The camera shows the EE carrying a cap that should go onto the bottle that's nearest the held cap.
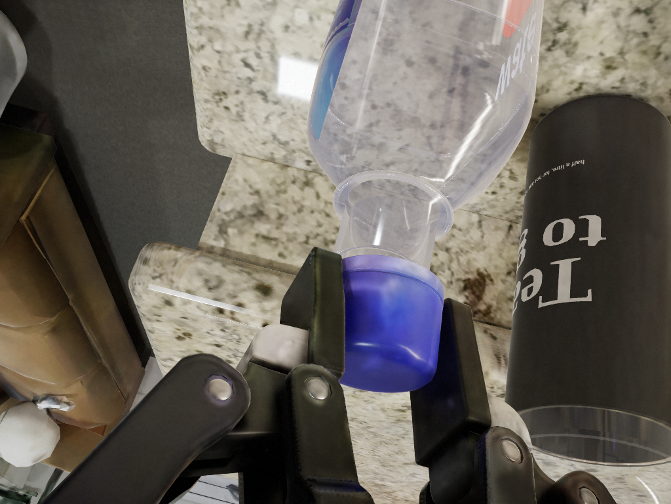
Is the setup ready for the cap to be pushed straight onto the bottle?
Not yet. Swing the cap's rear end 4 degrees left, pivoting on its leading end. Shift the cap 1.8 mm left. Then slide it straight on.
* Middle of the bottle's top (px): (378, 272)
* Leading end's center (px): (383, 286)
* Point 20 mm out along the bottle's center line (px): (363, 342)
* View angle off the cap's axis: 62 degrees
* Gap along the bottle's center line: 3.9 mm
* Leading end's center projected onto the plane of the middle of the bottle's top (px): (386, 272)
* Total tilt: 4 degrees
